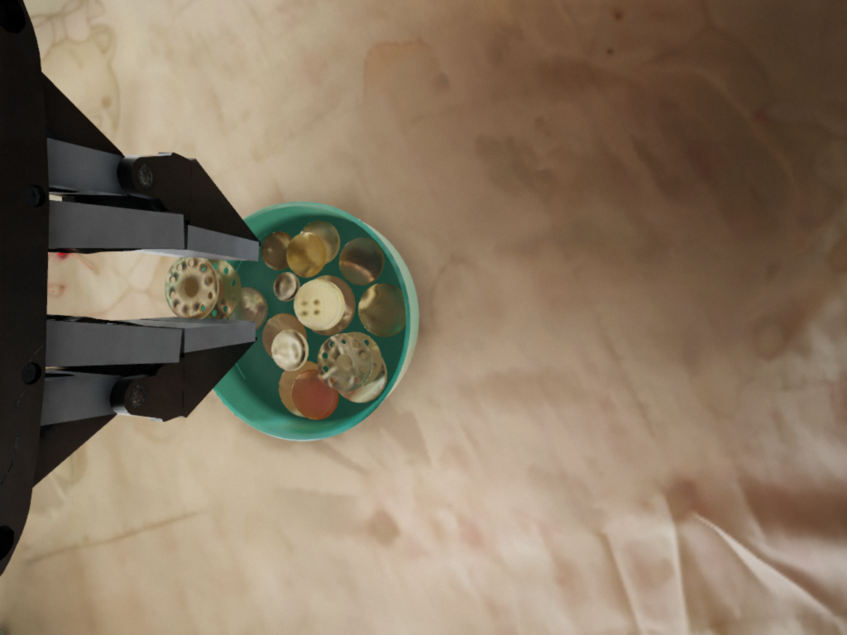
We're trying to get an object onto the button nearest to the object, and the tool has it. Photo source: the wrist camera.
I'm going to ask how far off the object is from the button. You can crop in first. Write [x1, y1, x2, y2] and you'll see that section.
[120, 150, 320, 350]
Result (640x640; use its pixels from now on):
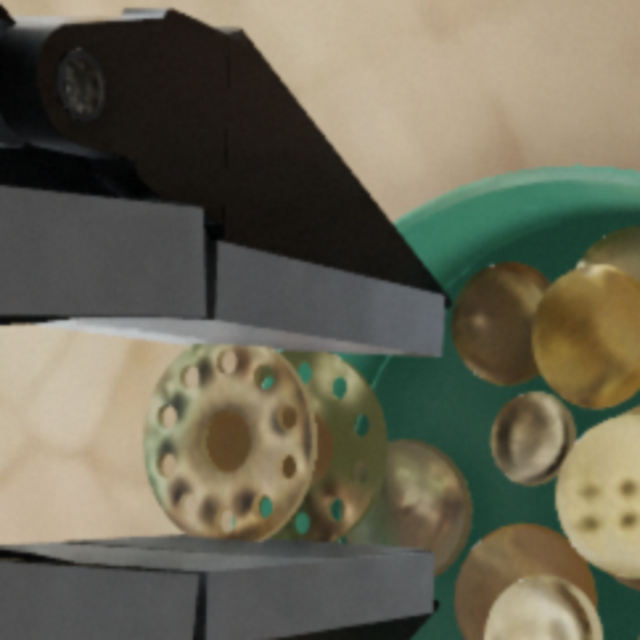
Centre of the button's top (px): (400, 512)
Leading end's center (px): (306, 448)
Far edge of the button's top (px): (335, 511)
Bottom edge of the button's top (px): (401, 584)
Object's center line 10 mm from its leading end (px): (236, 445)
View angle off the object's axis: 39.5°
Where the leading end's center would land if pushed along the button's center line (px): (459, 454)
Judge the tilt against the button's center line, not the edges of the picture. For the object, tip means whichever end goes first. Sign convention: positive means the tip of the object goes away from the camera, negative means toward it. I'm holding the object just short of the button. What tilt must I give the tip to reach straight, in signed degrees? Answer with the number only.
4.2
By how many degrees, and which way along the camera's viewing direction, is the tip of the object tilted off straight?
4.2° toward the camera
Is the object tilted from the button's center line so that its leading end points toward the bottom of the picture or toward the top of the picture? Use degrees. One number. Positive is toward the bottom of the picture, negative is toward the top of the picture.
+0.2
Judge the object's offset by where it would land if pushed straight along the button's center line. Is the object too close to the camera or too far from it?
Too close
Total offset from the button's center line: 11 mm
